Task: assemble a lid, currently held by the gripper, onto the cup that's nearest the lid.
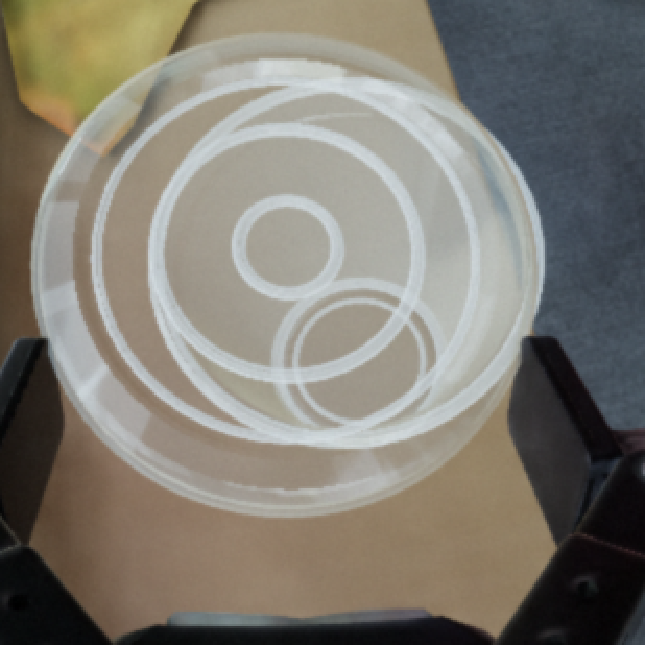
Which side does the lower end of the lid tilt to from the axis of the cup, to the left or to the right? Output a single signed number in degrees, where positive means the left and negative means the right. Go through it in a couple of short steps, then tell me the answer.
Lower end at (286, 260)
10 mm back along its center line: (288, 242)
If it were straight, that would be at (279, 241)
The difference has a component of 8.8 px to the right
At about 5.57 px/mm, that's 8.8 / 5.57 = 1.6 mm
Its back end leans asin(1.6 / 10) = 9° that way, so its lower end points to the left
Answer: +9

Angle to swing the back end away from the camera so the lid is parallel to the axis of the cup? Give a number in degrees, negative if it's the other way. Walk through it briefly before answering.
Lower end at (286, 260)
10 mm back along its center line: (288, 242)
If it were straight, that would be at (279, 241)
The difference has a component of 2.7 px nearer to the camera
At about 5.15 px/mm, that's 2.7 / 5.15 = 0.5 mm
Its back end leans asin(0.5 / 10) = 3° that way, so its lower end points further from the camera
Answer: +3

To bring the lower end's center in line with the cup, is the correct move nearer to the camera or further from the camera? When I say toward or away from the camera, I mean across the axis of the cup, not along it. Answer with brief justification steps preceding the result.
Lower end at (286, 260), cup at (343, 246)
Gap along the axis ≈ 30.6 mm
Pushed straight on, it lands at (302, 306)
Its miss has a component of 48.6 px nearer to the camera
Scale that way ≈ 4.13 px/mm
Offset = 48.6 / 4.13 = 11.8 mm
Answer: further

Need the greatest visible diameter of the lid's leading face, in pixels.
497 px

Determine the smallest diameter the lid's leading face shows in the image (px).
467 px

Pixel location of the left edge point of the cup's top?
(148, 290)

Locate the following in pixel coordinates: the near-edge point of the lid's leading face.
(342, 511)

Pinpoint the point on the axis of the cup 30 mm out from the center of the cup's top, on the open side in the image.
(334, 192)

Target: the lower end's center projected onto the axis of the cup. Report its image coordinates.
(334, 191)

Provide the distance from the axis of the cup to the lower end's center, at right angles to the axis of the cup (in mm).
17.0 mm
